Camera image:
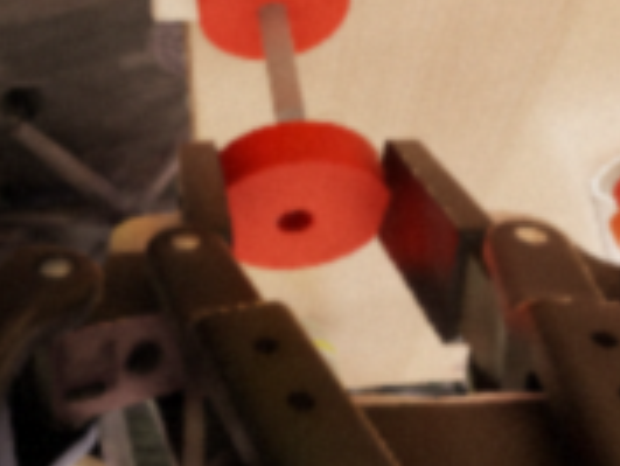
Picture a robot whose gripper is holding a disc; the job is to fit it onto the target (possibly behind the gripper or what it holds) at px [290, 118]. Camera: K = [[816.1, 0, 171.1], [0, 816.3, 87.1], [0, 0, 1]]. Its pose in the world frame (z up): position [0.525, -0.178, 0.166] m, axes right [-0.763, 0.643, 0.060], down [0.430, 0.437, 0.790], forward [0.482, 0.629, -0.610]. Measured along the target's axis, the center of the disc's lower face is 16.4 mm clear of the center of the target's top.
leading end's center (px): x=290, y=179
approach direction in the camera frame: [-0.06, -0.79, 0.61]
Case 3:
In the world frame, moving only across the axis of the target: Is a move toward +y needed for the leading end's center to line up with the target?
yes
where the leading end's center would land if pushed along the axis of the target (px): x=279, y=114
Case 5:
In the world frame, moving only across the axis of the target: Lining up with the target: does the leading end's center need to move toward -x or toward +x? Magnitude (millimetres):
-x, 1.0 mm
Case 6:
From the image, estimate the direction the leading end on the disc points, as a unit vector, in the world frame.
[0.07, 0.09, -0.99]
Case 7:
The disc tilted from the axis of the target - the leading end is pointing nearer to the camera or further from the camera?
further
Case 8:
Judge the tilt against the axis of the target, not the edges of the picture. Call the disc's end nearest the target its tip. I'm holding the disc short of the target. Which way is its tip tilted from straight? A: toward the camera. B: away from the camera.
B
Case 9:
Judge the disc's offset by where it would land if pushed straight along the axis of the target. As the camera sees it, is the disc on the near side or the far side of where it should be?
the near side
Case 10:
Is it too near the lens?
Yes
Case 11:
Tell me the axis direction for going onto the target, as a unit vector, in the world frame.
[0.00, 0.00, -1.00]
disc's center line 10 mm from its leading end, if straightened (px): x=298, y=222
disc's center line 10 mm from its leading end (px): x=298, y=219
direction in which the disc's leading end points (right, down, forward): [-0.05, -0.72, 0.70]
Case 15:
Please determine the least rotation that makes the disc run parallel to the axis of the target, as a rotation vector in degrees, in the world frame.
[-5, 4, 0]
